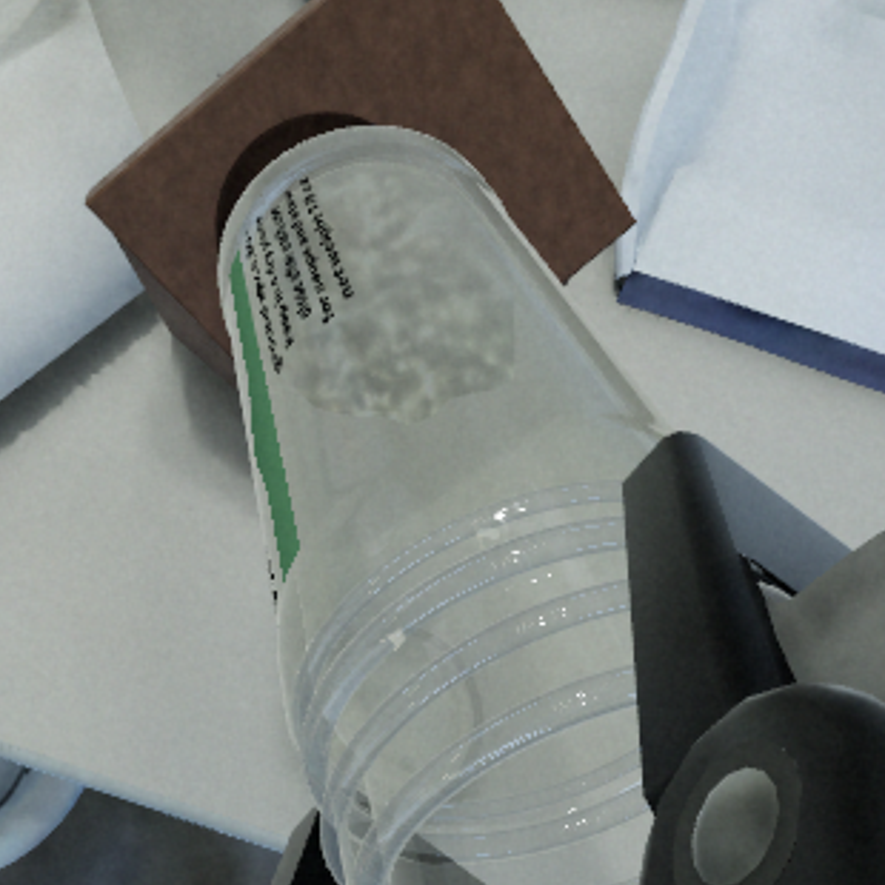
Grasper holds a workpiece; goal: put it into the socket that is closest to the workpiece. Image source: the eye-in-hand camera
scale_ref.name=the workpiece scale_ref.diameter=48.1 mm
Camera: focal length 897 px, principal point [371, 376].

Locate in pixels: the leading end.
[361, 262]
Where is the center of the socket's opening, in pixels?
[326, 226]
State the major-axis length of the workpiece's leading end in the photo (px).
285 px
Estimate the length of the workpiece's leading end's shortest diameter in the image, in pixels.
249 px
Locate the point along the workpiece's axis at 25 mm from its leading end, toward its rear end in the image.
[396, 341]
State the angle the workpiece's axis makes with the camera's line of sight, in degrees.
30 deg
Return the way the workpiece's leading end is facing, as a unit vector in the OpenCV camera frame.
[-0.21, -0.57, 0.80]
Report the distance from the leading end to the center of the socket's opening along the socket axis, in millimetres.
54 mm
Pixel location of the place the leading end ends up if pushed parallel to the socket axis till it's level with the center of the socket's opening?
[307, 204]
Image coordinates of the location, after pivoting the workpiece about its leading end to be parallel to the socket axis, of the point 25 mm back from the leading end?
[401, 303]
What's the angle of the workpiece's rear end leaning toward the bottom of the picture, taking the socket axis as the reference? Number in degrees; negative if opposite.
14
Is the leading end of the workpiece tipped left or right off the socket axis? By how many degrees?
Right, 1 deg
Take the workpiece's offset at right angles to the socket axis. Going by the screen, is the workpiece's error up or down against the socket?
The error is up on the screen.
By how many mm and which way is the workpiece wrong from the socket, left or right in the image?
4 mm left
